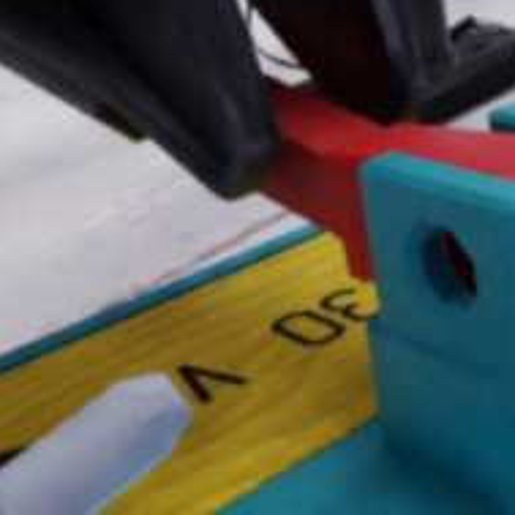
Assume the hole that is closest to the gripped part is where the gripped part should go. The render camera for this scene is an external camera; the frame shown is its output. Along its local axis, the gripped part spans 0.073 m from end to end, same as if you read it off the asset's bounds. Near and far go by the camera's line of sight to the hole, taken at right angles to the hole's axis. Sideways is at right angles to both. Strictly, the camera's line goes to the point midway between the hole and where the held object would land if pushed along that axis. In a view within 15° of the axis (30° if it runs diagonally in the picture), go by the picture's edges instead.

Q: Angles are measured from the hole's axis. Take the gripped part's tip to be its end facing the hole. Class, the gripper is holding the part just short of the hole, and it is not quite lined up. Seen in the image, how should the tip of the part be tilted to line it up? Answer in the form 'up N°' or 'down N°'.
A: down 12°
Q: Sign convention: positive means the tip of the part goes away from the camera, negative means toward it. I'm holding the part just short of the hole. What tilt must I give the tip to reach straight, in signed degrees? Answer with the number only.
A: 20
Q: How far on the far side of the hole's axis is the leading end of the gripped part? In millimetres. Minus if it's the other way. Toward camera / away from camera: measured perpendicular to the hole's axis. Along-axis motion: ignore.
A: 0
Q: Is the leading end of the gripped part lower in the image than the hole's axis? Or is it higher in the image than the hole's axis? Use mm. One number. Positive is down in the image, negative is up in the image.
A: -1
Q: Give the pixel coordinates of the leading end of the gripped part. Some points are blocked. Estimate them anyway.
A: (177, 391)
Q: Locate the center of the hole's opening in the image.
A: (440, 272)
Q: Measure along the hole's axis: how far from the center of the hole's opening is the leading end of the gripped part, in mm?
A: 33 mm
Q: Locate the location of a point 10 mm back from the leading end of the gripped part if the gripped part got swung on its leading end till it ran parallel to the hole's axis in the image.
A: (79, 439)
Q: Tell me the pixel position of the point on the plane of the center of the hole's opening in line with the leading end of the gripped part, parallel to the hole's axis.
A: (436, 264)
